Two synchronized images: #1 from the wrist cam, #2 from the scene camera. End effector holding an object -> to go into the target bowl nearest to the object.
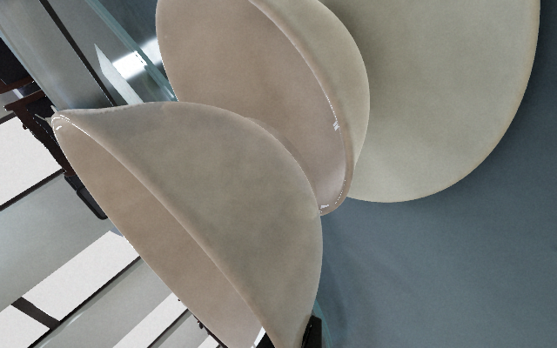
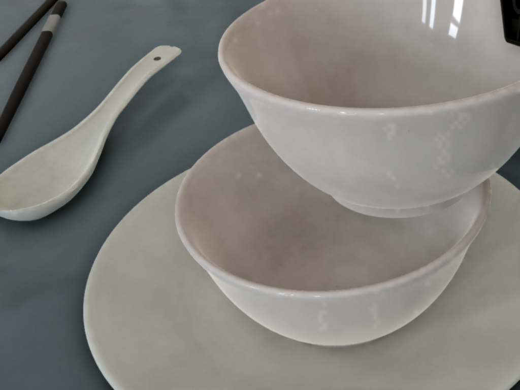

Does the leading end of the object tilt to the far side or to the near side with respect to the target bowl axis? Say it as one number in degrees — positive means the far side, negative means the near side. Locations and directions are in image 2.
-5
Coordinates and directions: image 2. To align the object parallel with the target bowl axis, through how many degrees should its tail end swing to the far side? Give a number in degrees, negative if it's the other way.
-5
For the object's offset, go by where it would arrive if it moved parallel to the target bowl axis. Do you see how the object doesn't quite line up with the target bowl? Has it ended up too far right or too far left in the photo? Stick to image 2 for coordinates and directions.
It's ended up too far right.
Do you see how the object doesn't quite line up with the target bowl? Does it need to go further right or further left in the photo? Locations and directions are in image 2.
It needs to go further left.
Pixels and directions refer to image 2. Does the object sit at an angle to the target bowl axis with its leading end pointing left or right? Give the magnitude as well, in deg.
1° left
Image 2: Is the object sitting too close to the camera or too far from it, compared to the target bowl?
Too close
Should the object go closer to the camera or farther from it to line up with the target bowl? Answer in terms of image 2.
Farther
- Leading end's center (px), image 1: [268, 169]
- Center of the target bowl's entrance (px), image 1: [241, 117]
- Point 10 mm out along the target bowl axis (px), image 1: [223, 130]
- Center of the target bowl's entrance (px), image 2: [329, 188]
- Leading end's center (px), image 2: [399, 177]
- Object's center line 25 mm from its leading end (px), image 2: [396, 113]
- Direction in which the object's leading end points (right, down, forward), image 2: [0.11, 0.84, 0.53]
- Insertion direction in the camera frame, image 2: [0.13, 0.79, 0.59]
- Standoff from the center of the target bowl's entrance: 0.54 cm
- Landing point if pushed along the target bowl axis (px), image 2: [399, 190]
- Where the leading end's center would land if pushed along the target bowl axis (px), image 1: [277, 162]
